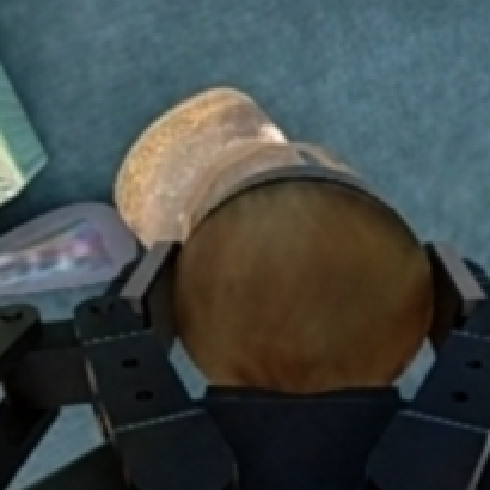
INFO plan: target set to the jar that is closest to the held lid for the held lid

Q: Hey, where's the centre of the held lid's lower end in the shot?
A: (302,283)

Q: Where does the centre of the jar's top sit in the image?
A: (287,244)

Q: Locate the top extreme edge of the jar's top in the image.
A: (287,143)

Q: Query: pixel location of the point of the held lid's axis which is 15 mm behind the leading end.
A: (302,305)

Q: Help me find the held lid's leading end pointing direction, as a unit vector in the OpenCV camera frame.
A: [0.01, -0.21, 0.98]

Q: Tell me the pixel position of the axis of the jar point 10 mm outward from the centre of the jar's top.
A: (299,252)

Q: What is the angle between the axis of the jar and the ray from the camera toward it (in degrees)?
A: 23 deg

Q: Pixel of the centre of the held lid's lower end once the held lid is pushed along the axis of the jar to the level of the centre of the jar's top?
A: (287,270)

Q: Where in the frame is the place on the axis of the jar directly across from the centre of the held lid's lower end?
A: (303,255)

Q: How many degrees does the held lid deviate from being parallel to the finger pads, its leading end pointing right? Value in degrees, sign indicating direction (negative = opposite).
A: 0

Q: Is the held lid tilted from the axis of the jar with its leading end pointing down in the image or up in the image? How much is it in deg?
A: Up, 4 deg

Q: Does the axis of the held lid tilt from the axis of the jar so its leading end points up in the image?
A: Yes

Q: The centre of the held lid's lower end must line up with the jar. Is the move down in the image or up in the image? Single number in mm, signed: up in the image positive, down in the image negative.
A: +8

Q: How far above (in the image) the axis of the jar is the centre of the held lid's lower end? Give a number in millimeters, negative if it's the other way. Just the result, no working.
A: -8
